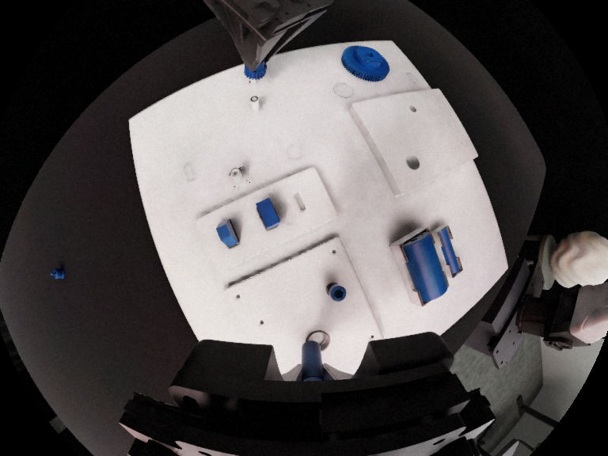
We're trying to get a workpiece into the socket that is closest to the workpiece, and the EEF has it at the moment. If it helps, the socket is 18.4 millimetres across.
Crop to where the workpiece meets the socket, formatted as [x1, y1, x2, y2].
[250, 300, 350, 400]
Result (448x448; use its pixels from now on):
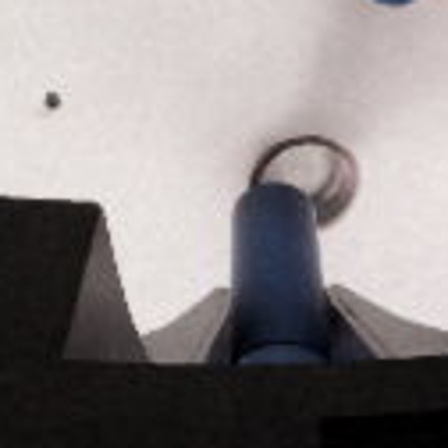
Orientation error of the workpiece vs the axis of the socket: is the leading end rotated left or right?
right
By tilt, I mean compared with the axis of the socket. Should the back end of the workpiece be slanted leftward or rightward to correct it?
It should be slanted rightward.
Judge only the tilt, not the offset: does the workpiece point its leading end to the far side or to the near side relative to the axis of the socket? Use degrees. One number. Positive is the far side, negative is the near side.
-3
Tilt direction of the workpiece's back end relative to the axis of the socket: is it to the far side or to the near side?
far side
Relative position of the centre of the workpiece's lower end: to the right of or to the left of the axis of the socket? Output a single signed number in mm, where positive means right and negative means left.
-7.9
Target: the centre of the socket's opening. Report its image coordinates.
(306, 186)
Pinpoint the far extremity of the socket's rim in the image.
(321, 223)
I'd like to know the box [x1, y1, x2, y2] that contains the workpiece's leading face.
[231, 180, 315, 248]
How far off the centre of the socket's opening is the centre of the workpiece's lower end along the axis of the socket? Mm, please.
9.8 mm
